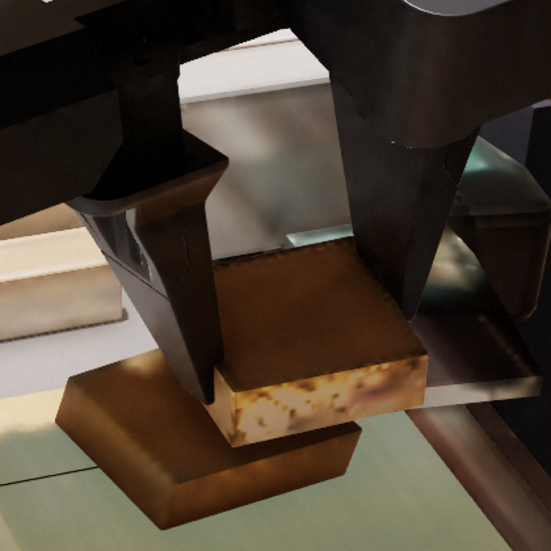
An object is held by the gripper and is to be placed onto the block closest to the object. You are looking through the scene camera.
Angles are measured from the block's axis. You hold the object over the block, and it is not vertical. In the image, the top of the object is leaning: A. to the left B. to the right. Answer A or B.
A
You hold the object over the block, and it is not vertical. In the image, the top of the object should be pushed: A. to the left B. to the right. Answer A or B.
B
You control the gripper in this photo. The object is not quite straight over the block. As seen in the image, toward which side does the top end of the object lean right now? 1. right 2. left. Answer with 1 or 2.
2
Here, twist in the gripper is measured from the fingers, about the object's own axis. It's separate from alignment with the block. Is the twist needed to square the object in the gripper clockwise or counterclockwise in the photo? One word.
counterclockwise
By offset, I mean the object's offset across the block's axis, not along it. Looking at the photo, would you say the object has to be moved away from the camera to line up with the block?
No
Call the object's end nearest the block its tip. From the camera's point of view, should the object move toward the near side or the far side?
Toward the near side.
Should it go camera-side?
Yes.
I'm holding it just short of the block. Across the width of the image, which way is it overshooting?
To the right.
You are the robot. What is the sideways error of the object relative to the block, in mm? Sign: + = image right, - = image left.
+15.4 mm
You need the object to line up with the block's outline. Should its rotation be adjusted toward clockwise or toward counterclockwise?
It should be adjusted toward counterclockwise.
